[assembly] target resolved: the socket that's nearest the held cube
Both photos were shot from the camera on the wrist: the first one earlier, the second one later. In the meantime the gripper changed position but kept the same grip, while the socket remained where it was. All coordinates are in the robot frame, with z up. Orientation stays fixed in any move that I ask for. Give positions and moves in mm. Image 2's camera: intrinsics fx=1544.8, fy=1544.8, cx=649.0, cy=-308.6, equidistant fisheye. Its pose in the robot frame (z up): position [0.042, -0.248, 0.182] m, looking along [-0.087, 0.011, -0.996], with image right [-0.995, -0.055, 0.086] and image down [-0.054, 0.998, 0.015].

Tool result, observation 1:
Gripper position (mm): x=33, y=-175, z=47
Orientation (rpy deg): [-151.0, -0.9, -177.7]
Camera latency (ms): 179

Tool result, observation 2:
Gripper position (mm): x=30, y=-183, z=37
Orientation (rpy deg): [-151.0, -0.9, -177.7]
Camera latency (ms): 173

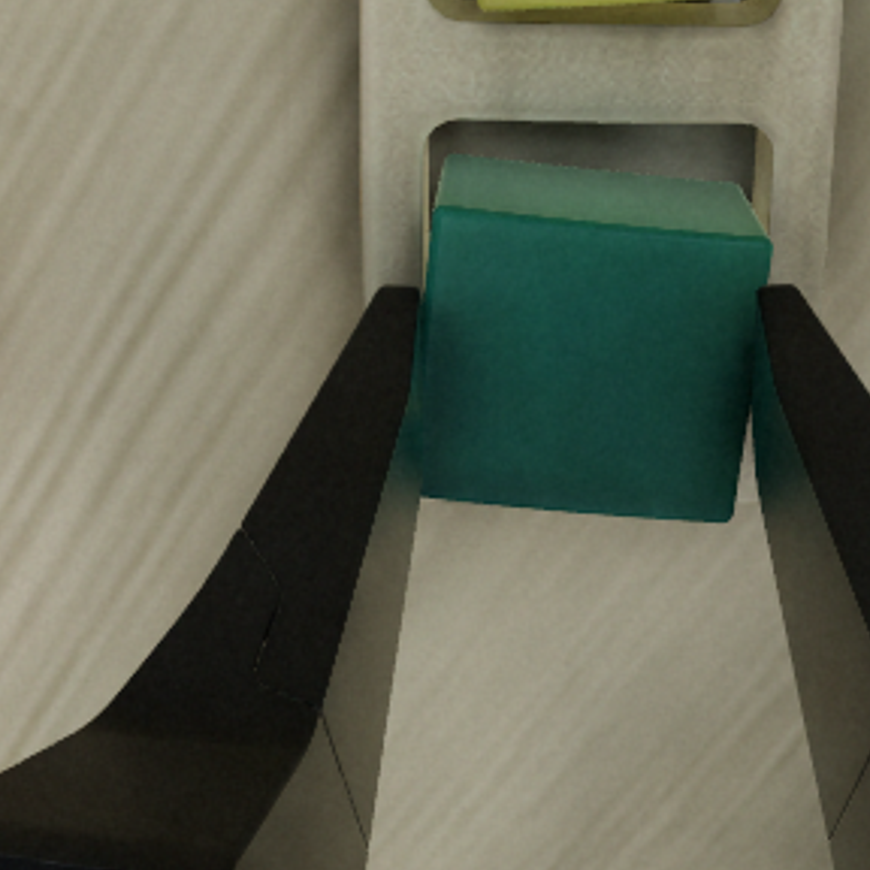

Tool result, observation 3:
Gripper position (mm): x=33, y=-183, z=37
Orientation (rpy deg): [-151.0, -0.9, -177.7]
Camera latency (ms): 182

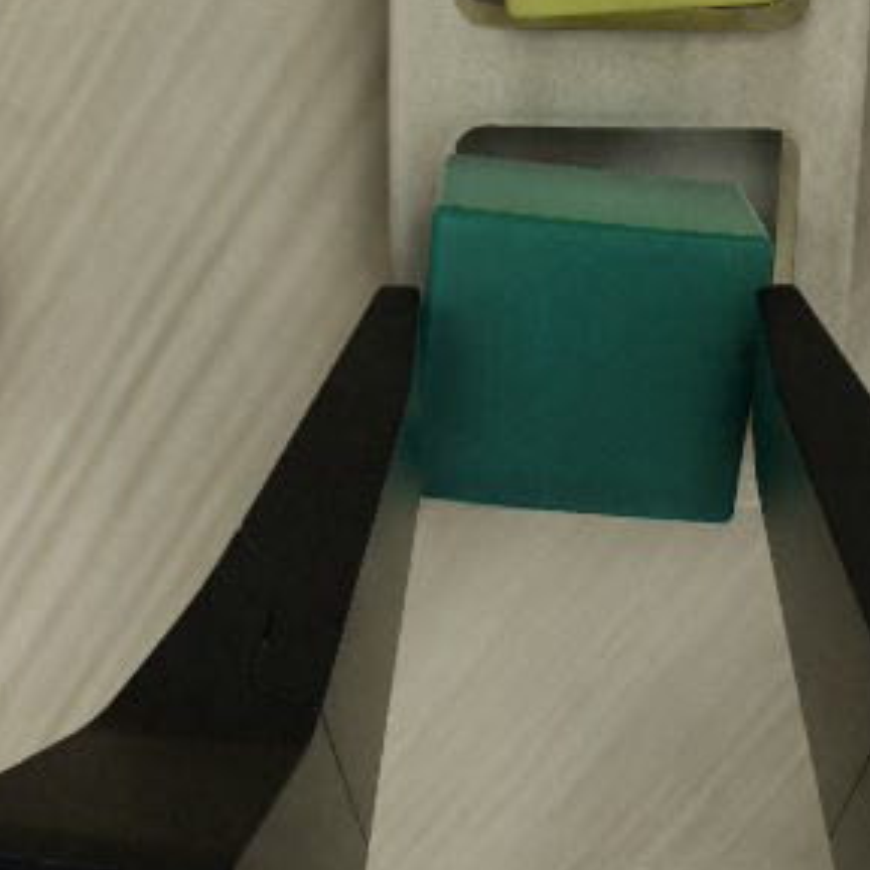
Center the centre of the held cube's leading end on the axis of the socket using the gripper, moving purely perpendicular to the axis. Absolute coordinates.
x=28, y=-184, z=37
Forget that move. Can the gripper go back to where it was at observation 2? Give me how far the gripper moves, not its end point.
x=-3, y=0, z=0
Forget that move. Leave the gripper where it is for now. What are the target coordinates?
x=33, y=-183, z=37
